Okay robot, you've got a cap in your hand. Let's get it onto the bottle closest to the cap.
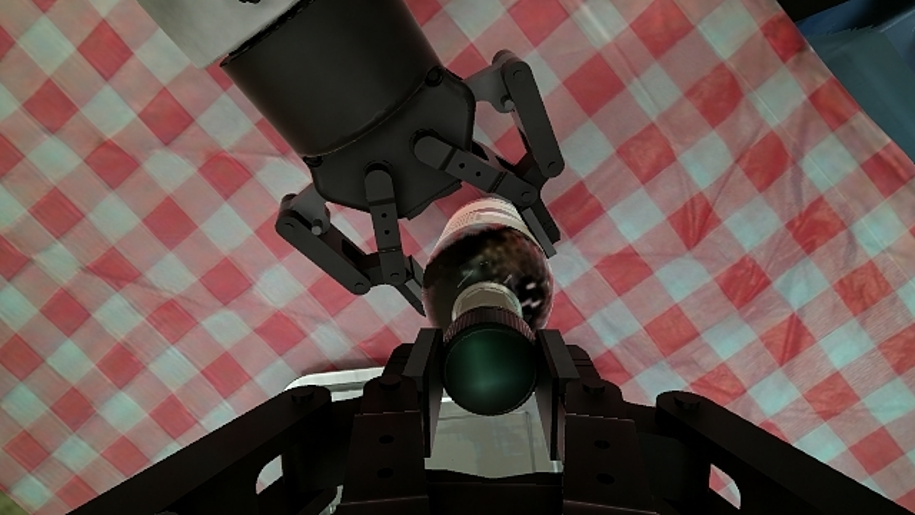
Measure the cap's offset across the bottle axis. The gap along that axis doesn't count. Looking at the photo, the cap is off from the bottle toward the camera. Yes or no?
Yes

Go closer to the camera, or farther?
Farther.
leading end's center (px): (489, 349)
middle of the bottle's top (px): (487, 329)
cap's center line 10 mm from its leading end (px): (489, 361)
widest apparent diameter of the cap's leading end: 92 px
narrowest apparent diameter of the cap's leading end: 86 px
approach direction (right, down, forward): [0.06, -0.22, 0.97]
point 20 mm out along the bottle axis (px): (487, 350)
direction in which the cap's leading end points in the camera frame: [0.05, -0.20, 0.98]
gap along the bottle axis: 29.2 mm
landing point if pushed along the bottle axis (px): (488, 318)
